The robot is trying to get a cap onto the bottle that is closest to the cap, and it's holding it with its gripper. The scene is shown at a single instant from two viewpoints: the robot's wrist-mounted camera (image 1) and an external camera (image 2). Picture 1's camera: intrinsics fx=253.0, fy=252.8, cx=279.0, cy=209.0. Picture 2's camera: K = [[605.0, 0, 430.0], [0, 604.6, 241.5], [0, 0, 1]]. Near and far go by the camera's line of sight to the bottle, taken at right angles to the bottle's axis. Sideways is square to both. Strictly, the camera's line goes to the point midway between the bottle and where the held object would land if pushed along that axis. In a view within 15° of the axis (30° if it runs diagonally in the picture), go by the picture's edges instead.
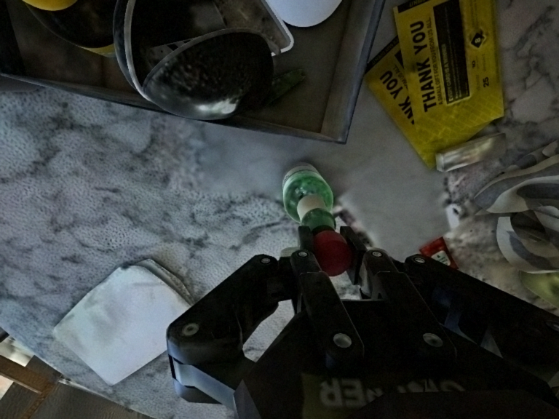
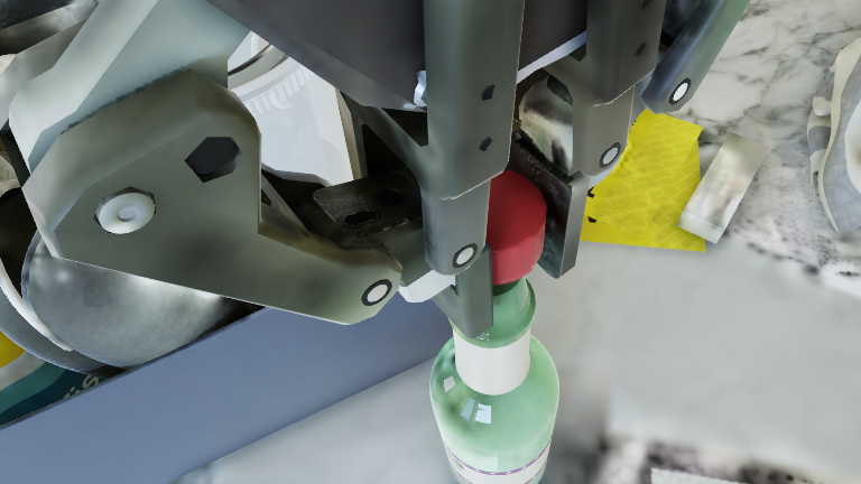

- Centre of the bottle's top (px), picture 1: [322, 237]
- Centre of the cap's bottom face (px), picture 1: [327, 247]
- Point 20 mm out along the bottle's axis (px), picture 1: [328, 251]
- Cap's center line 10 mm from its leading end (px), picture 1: [330, 255]
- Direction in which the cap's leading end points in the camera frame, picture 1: [0.00, -0.32, 0.95]
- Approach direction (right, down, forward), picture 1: [0.00, -0.33, 0.95]
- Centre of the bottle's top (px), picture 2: [489, 267]
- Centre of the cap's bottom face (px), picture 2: [495, 244]
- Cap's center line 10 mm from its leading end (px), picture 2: [493, 219]
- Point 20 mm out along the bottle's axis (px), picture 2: [487, 221]
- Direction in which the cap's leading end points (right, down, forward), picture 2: [0.12, 0.57, 0.82]
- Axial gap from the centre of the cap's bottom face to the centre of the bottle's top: 11 mm
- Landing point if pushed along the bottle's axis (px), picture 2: [495, 268]
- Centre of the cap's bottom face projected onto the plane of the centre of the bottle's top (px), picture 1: [324, 239]
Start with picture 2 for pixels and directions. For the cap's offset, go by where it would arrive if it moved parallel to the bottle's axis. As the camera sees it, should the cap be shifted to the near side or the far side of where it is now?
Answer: the far side
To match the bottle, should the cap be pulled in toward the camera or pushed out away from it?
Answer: Pushed out
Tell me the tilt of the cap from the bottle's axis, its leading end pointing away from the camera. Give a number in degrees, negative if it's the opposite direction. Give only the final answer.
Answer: -0.1
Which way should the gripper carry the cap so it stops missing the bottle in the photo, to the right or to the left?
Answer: It should carry it to the left.
